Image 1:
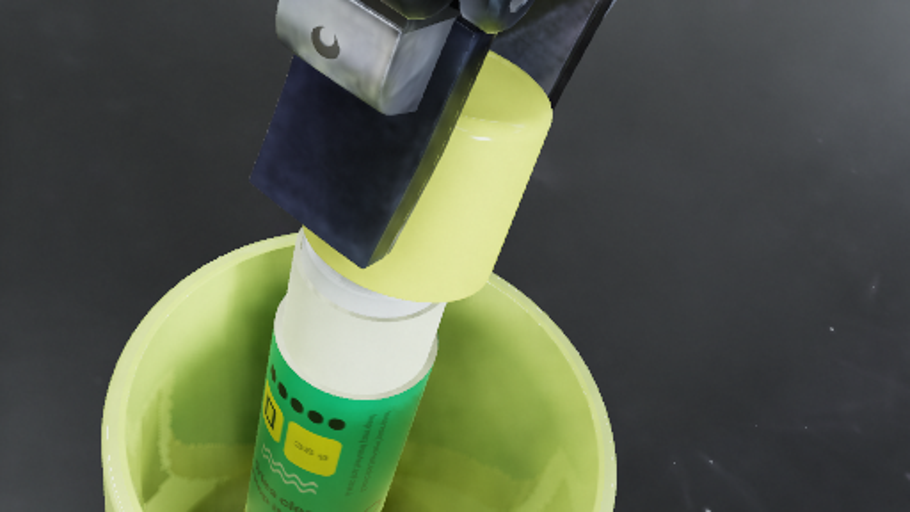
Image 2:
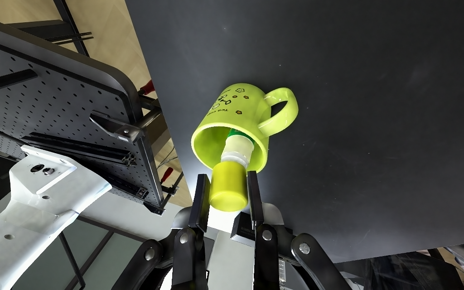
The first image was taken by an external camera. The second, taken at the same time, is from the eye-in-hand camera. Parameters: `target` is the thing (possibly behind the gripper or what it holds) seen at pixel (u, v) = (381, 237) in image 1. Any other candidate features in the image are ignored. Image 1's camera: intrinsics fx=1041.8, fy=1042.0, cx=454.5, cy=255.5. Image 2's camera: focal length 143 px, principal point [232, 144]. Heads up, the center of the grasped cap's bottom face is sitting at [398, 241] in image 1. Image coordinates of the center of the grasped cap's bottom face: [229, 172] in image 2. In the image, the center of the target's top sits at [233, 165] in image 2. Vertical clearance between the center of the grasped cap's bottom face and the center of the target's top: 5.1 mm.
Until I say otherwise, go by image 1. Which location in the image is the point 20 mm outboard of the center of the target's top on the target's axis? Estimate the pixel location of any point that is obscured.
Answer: [403, 147]
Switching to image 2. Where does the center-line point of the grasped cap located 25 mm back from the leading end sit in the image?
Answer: [228, 198]
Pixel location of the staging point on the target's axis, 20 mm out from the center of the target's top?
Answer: [227, 184]
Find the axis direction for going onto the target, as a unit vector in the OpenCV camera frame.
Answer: [0.25, -0.69, 0.68]
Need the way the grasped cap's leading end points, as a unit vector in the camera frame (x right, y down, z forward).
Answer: [0.01, -0.65, 0.76]
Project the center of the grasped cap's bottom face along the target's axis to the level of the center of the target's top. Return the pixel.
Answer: [230, 167]
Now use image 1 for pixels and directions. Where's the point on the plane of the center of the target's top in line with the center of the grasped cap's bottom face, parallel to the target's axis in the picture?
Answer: [392, 262]
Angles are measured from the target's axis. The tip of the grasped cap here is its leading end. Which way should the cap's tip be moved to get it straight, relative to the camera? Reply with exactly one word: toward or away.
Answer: away
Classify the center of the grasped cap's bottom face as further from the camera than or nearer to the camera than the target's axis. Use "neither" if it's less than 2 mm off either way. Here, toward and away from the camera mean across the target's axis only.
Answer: Nearer
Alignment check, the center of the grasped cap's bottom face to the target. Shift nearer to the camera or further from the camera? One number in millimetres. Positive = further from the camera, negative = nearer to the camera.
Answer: 4.8
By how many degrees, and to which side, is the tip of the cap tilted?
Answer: 3.5° to the left
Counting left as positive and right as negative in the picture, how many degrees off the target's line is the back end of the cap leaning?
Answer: -3.5°
